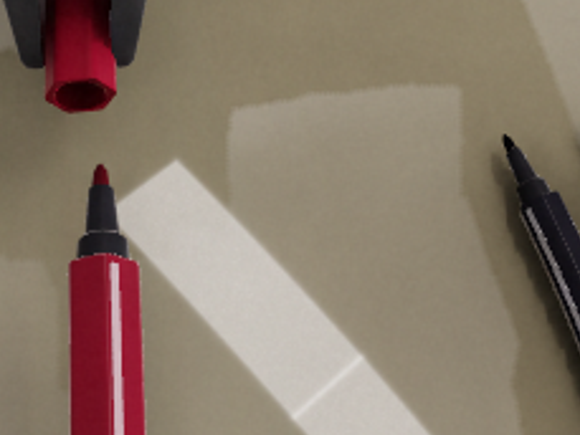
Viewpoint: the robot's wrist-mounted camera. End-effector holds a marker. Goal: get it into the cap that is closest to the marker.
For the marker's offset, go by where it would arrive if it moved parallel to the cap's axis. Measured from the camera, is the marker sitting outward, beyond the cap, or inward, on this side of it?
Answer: Inward
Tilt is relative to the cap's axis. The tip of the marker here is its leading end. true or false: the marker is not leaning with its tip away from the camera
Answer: false
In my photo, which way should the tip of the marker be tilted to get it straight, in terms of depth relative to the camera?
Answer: Toward the camera
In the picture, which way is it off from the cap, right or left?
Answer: right
